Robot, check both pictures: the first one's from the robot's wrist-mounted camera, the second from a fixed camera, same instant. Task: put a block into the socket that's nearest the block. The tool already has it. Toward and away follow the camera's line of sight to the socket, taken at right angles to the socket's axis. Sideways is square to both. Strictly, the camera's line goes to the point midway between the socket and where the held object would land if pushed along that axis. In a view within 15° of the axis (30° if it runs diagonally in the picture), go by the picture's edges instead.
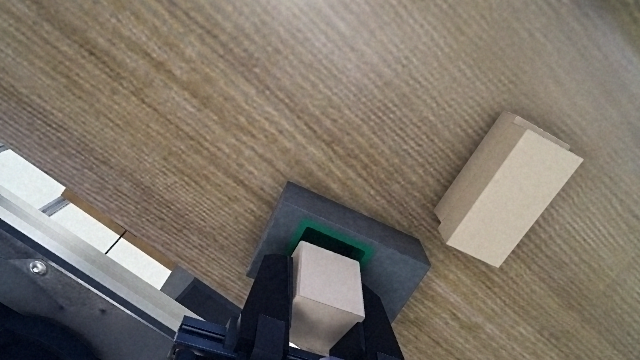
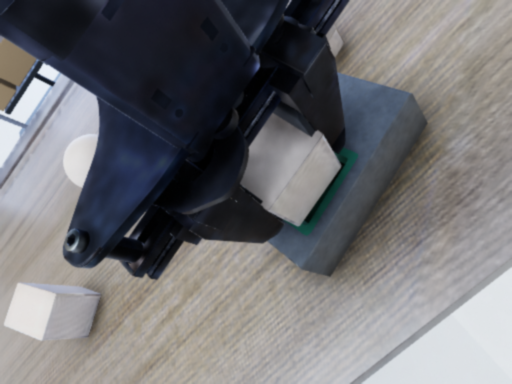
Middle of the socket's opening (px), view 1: [322, 263]
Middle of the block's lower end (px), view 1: [316, 271]
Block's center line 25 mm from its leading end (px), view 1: [316, 316]
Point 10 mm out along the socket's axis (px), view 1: [322, 276]
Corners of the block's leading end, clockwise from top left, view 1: [300, 239], [360, 261], [330, 299], [275, 280]
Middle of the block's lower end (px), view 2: [292, 178]
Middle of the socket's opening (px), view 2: [300, 177]
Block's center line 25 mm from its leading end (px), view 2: [269, 156]
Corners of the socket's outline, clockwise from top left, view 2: [295, 133], [348, 158], [306, 226], [258, 193]
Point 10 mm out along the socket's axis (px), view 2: [288, 169]
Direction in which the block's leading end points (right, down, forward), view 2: [0.40, 0.28, 0.87]
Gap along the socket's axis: 6.0 mm
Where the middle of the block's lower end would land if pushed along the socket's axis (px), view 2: [299, 183]
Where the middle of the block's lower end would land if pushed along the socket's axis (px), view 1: [317, 263]

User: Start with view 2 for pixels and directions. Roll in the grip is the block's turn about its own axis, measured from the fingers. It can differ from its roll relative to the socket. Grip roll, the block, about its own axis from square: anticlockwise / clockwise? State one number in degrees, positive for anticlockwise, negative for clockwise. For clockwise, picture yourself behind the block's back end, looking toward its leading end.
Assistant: -1

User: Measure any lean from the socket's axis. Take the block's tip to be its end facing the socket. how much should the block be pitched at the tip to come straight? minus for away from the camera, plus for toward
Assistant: +11°

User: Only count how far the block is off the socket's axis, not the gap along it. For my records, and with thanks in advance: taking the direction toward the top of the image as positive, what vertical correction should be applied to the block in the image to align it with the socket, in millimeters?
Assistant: +2.4 mm

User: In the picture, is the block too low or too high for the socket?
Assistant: It's too low in the picture.
